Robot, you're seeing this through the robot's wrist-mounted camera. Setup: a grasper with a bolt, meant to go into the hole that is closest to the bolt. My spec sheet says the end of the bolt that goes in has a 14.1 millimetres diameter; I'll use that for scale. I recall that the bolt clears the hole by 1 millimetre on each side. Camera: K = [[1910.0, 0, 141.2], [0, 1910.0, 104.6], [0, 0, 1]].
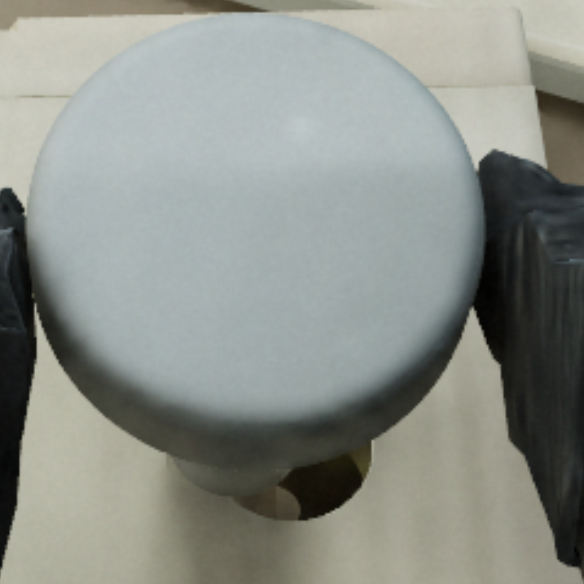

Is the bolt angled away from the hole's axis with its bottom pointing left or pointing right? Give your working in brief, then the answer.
Bottom at (234, 429)
50 mm back along its center line: (253, 235)
If it were straight, that would be at (231, 124)
The difference has a component of 24.3 px right
At about 13.11 px/mm, that's 24.3 / 13.11 = 1.9 mm
Its upper end leans asin(1.9 / 50) = 2° that way, so its bottom points left
Answer: left
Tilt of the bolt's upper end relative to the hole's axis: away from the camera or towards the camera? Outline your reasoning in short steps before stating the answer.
If it were straight, the bolt would be seen about 28° from end-on
It's seen about 17° from end-on
Its upper end leans 28 - 17 = 11° towards the camera, so its bottom points away from the camera
Answer: towards
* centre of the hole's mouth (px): (289, 444)
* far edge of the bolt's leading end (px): (236, 362)
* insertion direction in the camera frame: [0.04, 0.61, 0.79]
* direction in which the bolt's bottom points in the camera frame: [0.01, 0.44, 0.90]
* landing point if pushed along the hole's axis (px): (234, 440)
